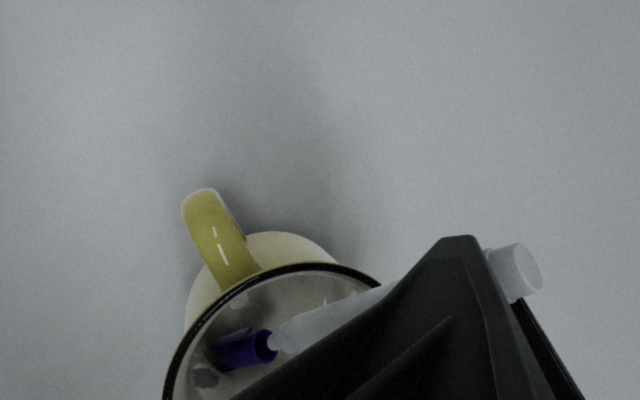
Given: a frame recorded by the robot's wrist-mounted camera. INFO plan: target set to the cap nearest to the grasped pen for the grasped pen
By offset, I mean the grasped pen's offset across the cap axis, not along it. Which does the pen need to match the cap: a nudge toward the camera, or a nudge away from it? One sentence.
It needs a nudge away from the camera.

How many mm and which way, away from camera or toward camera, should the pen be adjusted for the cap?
4 mm away from the camera.

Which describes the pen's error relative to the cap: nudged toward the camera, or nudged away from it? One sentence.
It's nudged toward the camera.

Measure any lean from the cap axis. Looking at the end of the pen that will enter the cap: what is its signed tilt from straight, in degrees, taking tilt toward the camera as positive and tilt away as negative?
-5°

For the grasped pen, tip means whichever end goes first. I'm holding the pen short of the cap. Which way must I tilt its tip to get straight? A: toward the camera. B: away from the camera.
A

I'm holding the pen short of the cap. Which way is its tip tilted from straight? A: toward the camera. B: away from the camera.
B
